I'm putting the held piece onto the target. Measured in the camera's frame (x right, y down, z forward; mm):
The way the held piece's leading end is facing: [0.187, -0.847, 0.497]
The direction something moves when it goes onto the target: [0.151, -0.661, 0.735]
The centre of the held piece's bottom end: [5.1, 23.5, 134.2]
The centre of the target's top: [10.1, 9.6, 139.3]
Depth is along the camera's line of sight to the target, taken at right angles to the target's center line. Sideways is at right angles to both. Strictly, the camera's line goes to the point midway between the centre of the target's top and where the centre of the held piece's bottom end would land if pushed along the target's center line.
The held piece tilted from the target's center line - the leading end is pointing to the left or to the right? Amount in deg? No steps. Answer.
1° right

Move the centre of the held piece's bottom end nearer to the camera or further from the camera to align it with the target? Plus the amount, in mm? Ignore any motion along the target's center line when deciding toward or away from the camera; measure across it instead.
7 mm nearer

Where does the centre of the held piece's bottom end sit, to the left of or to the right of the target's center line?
left

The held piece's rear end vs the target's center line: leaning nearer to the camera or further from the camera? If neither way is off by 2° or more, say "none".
further
